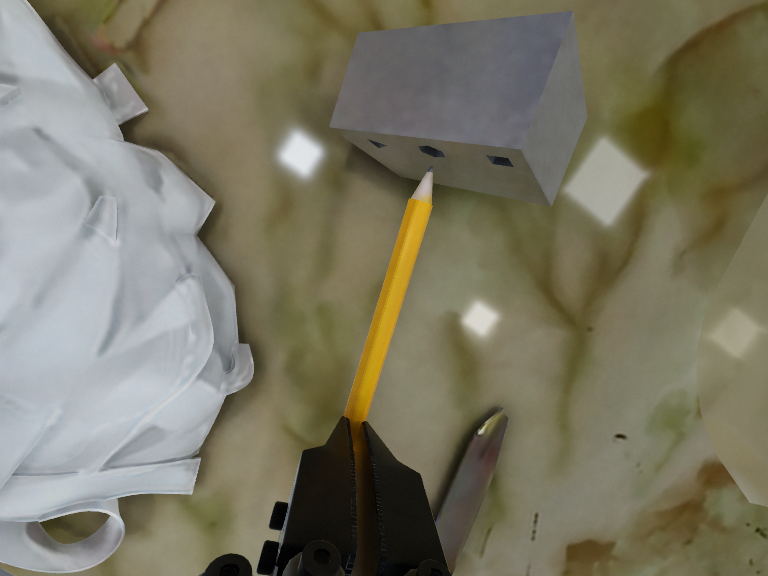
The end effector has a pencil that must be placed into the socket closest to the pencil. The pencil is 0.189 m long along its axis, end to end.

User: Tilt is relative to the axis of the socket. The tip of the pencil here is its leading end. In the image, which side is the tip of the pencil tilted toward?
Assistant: Left
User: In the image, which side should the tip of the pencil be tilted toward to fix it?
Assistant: Right
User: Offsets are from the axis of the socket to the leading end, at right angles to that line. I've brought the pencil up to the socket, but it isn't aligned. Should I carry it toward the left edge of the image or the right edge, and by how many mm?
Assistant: The left edge, 1.6 mm
